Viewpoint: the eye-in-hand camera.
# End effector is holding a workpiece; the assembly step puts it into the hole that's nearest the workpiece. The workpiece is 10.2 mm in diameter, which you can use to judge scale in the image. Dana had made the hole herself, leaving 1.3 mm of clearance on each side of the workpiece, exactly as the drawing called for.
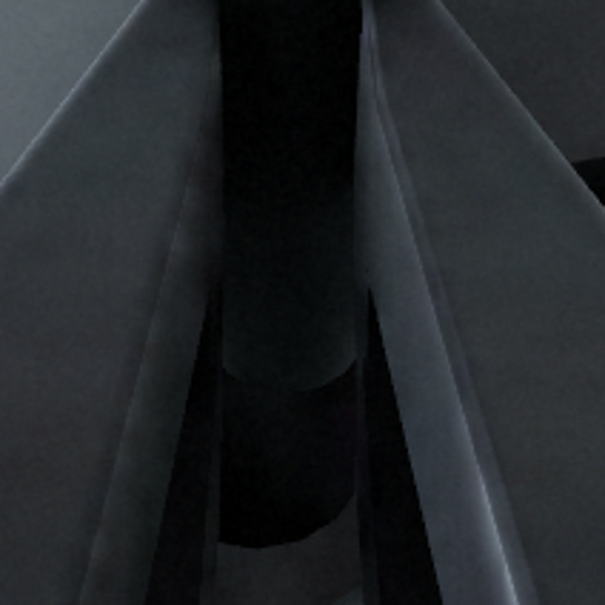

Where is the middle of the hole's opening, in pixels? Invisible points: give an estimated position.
(256, 450)
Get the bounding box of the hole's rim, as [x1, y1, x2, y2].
[146, 358, 366, 549]
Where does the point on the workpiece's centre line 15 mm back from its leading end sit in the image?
(287, 194)
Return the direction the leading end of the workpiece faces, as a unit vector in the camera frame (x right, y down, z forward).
[0.01, 0.56, 0.83]
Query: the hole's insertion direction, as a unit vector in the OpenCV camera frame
[0.02, 0.57, 0.82]
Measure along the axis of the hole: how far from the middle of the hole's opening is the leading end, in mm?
2 mm
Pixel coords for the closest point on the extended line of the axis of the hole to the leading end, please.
(256, 431)
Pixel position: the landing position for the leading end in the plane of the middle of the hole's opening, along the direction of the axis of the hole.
(285, 362)
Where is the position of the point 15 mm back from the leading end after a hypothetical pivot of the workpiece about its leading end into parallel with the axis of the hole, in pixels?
(284, 190)
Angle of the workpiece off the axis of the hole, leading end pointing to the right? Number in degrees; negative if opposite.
0
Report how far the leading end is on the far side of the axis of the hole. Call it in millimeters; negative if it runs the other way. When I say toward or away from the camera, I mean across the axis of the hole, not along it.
+6
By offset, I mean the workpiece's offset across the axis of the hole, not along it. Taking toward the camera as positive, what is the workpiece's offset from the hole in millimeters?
-6 mm
